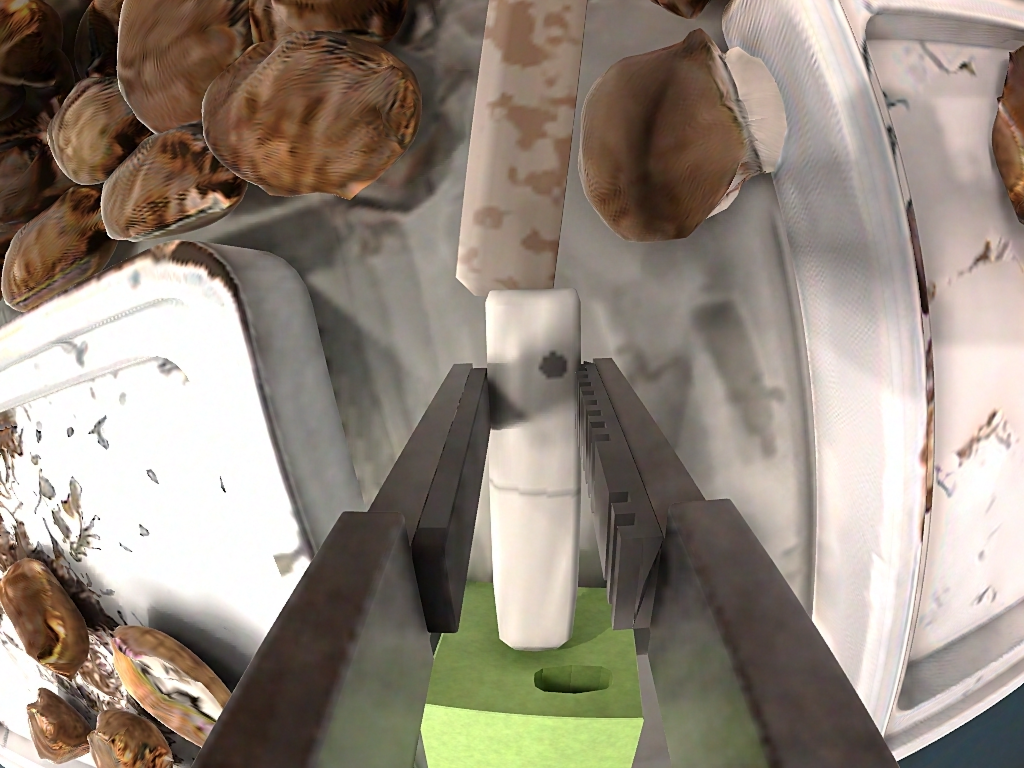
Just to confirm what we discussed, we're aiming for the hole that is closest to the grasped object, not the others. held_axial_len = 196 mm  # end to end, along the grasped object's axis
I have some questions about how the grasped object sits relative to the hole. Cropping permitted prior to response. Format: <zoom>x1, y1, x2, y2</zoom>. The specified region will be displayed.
<zoom>370, 348, 790, 768</zoom>
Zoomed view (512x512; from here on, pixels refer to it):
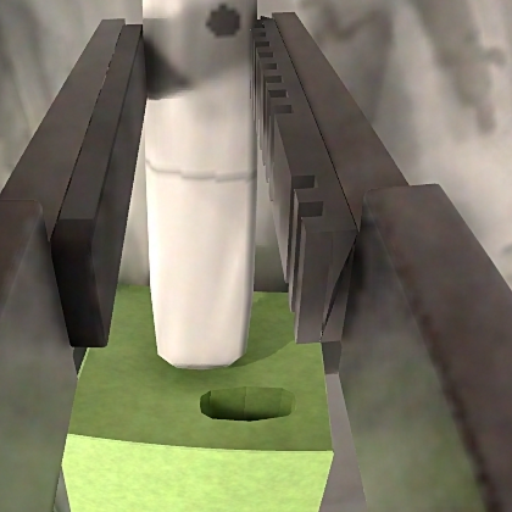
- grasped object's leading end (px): [201, 361]
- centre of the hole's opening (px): [248, 403]
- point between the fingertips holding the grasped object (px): [199, 55]
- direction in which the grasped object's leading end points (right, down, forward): [0.02, 0.91, 0.42]
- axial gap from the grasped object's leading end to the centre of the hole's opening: 3 mm
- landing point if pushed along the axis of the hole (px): [201, 370]
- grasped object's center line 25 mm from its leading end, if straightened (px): [204, 274]
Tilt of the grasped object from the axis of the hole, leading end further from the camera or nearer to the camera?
further
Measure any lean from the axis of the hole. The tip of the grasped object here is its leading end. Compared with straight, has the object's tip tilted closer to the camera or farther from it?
Farther from the camera.
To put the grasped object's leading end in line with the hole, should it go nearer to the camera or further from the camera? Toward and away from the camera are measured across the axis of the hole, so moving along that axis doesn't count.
nearer
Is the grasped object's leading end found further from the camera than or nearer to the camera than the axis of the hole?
further
